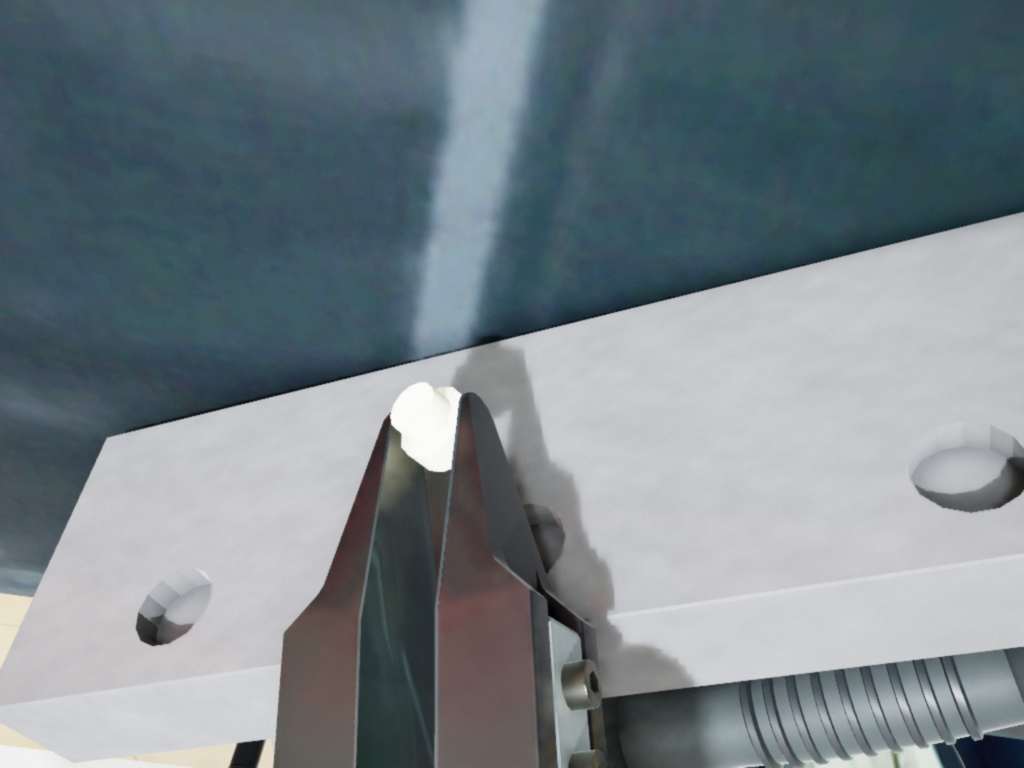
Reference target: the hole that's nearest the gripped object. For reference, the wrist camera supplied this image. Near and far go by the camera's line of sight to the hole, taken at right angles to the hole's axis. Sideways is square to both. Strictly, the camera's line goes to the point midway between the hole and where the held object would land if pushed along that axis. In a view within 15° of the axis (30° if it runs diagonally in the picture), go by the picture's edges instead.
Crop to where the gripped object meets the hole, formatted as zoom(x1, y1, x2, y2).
zoom(390, 370, 670, 650)
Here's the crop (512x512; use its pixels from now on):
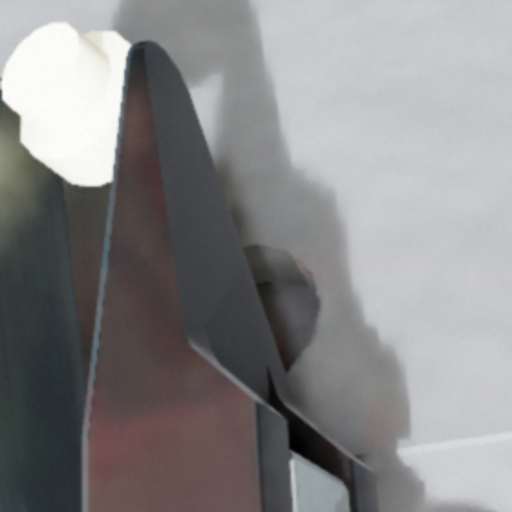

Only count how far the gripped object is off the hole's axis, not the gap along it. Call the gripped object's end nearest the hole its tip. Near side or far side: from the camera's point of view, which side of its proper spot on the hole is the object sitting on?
Far side

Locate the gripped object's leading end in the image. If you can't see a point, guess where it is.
[117, 126]

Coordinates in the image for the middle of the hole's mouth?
[235, 319]

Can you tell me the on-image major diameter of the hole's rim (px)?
178 px

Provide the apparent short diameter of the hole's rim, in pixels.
138 px

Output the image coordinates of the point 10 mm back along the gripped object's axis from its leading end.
[39, 65]

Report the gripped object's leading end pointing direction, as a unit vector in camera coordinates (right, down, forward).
[0.57, 0.52, 0.64]

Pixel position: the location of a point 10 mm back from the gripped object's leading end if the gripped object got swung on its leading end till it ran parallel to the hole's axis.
[66, 48]

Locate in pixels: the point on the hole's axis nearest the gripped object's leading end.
[136, 165]

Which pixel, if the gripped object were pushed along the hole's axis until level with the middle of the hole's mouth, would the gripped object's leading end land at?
[215, 280]
